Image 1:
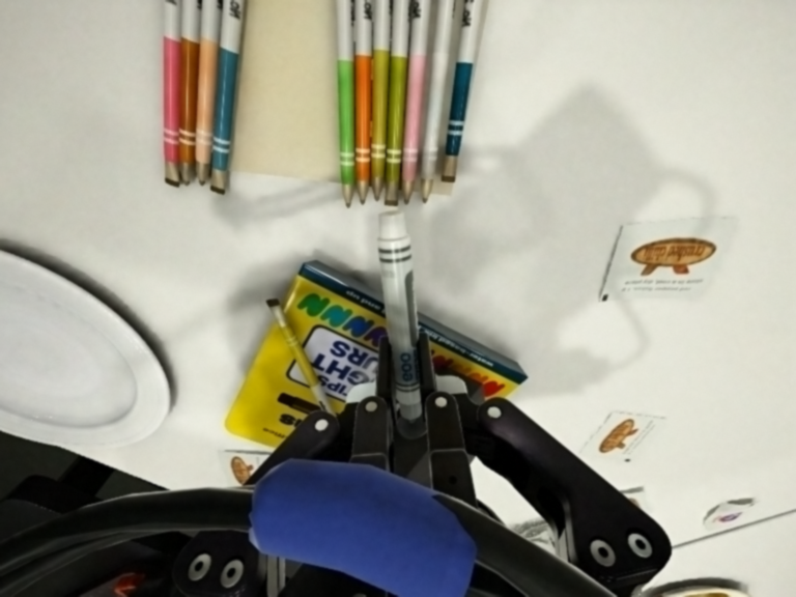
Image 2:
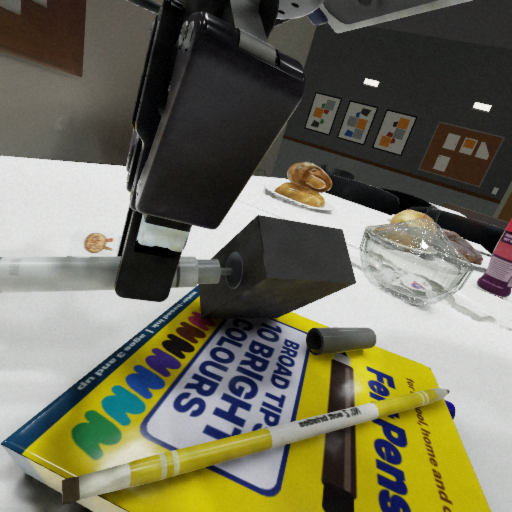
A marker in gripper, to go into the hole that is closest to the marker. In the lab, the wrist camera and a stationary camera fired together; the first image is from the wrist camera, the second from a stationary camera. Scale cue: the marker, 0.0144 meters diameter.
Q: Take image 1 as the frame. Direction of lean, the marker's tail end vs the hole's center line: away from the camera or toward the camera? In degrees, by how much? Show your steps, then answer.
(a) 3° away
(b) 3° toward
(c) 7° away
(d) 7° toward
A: If it were straight, the marker would be seen about 38° from end-on
It's seen about 45° from end-on
Its tail end leans 45 - 38 = 7° away from the camera, so its leading end points toward the camera
Answer: c

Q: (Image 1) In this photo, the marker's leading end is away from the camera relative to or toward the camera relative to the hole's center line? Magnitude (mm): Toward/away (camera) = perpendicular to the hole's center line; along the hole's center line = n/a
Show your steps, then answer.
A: Image 1: leading end at [412, 422], hole at [413, 423]
Image 2: leading end at [232, 271], hole at [233, 270]
Let g be the gap along the axis, d the offset away from image 1's camera, and s the offset to the right in image 1
s ≈ -0.3 mm
In image 1 it looks 0.8 mm out along the axis: 0.61 g + 0.79 d = 0.8
In image 2 it looks 0.6 mm out along the axis: 0.88 g + 0.11 d + 0.45 s = 0.6
Solving: g = 0.8 mm, d = 0.4 mm
Answer: Away, 0.4 mm

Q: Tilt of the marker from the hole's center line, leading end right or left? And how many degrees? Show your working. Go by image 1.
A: Leading end at [412, 422]
50 mm back along its center line: [404, 344]
If it were straight, that would be at [393, 354]
The difference has a component of 13.4 px right
At about 2.11 px/mm, that's 13.4 / 2.11 = 6.4 mm
Its tail end leans asin(6.4 / 50) = 7° that way, so its leading end points left
Answer: Left, 7°
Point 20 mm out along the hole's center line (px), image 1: [406, 399]
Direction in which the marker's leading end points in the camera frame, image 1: [0.10, 0.91, 0.40]
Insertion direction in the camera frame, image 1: [0.20, 0.83, 0.52]
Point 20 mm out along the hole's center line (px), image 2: [195, 267]
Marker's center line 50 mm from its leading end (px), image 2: [123, 273]
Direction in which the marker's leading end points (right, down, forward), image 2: [0.92, 0.00, 0.39]
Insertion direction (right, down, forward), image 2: [0.85, 0.08, 0.52]
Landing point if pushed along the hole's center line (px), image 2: [233, 271]
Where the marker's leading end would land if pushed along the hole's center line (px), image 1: [412, 423]

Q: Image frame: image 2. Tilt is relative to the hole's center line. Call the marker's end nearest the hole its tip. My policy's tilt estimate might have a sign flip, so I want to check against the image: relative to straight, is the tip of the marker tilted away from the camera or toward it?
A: The tip is tilted toward the camera.
